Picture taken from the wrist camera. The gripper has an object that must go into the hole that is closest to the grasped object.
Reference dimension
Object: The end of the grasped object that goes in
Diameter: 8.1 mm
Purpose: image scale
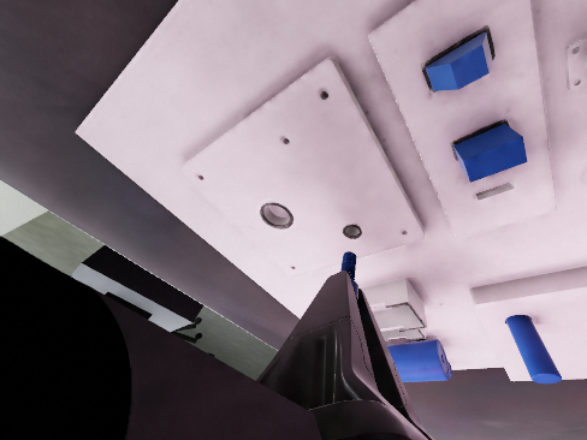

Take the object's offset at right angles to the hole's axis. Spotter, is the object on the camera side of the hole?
No
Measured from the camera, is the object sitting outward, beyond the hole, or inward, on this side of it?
Outward
